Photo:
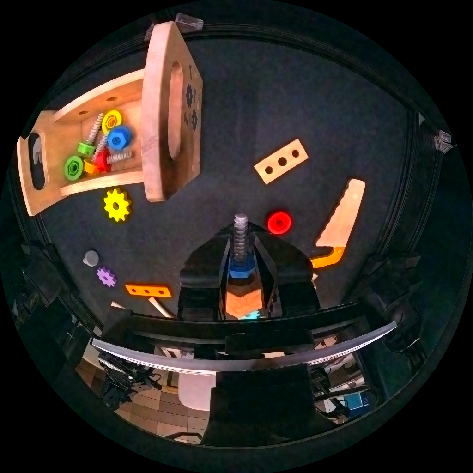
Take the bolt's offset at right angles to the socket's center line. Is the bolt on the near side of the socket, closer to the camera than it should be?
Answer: Yes
